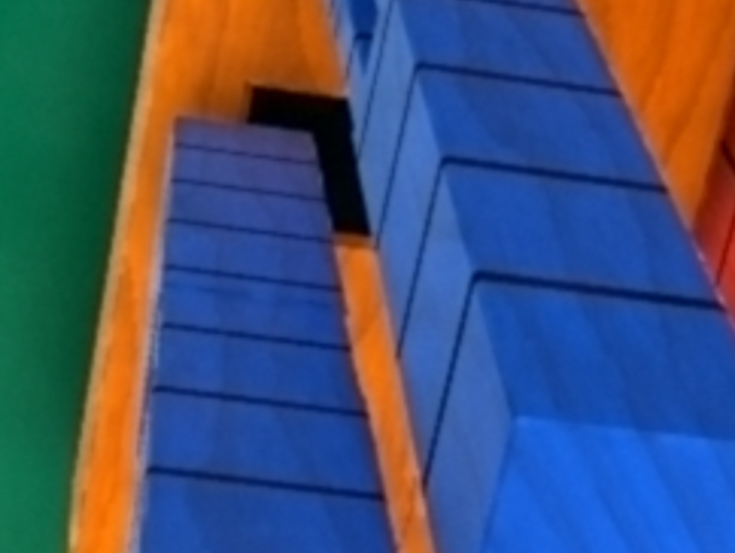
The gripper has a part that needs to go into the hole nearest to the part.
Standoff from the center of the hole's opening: 4 mm
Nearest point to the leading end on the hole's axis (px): (317, 185)
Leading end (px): (233, 190)
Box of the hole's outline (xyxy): [223, 84, 407, 246]

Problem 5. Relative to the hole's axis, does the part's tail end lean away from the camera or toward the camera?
Toward
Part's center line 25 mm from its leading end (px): (236, 256)

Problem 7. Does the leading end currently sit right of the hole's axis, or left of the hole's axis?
Left

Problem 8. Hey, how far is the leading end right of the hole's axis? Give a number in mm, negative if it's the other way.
-8

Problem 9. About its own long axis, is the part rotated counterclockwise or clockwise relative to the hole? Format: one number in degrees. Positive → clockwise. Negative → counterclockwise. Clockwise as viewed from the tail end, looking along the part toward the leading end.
-1
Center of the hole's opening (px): (315, 166)
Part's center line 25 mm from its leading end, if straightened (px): (242, 312)
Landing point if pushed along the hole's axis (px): (232, 171)
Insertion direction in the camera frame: [-0.09, -0.39, 0.91]
